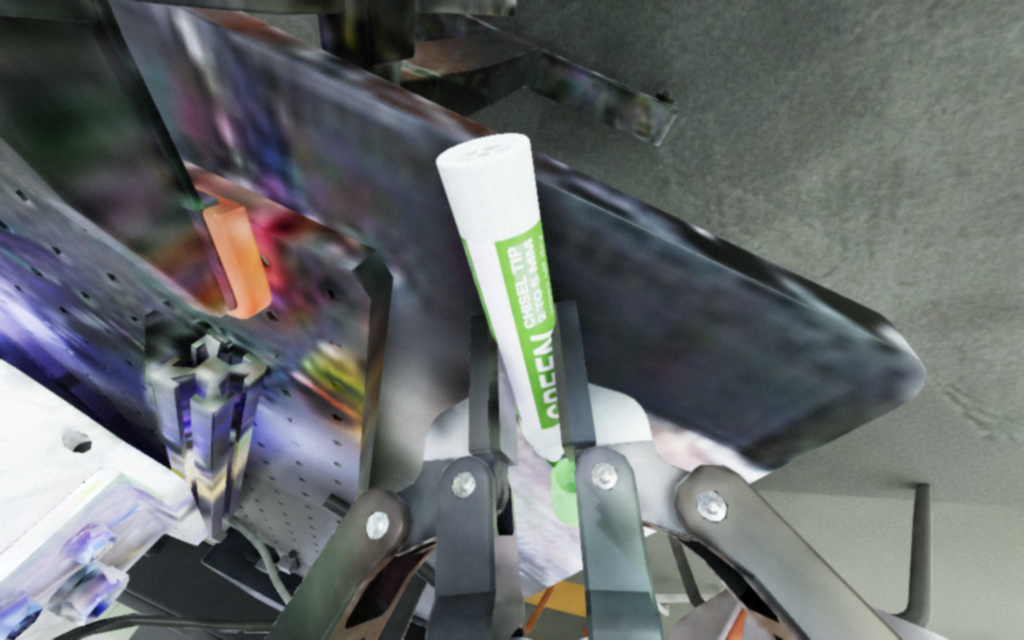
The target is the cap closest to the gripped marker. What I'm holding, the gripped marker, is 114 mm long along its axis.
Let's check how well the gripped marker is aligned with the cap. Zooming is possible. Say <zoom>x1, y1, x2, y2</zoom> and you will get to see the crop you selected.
<zoom>480, 400, 600, 520</zoom>
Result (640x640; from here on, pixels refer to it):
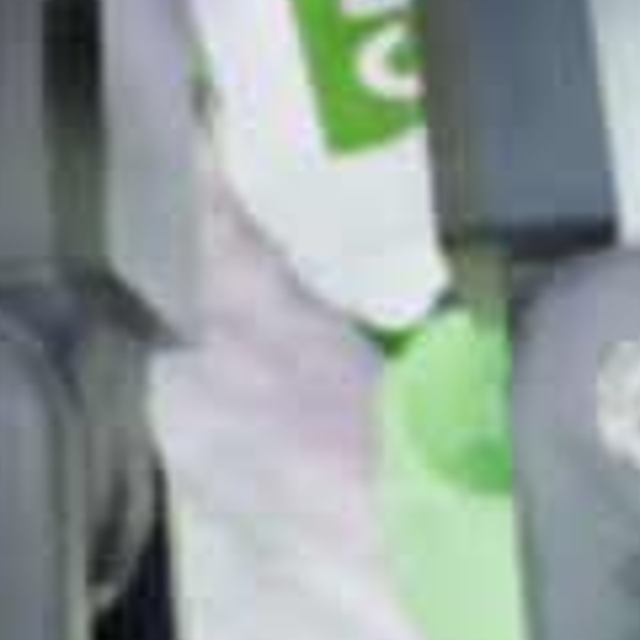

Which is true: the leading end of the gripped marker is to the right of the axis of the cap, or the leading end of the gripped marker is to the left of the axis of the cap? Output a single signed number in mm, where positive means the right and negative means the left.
-7

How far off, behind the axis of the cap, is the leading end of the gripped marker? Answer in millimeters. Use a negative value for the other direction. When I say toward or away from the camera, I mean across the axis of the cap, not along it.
0

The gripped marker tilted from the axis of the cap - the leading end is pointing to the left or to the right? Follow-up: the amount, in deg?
4° right

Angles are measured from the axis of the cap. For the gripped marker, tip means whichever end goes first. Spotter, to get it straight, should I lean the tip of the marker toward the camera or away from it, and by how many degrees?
Toward the camera, 2°

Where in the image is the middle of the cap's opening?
(492, 407)

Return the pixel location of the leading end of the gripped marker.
(394, 329)

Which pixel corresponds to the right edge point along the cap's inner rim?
(585, 406)

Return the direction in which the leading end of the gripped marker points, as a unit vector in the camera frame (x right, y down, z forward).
[0.20, 0.76, 0.61]

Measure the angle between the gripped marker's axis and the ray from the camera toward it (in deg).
30

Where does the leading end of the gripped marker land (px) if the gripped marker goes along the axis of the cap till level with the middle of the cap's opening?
(401, 405)

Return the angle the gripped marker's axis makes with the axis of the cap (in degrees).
5
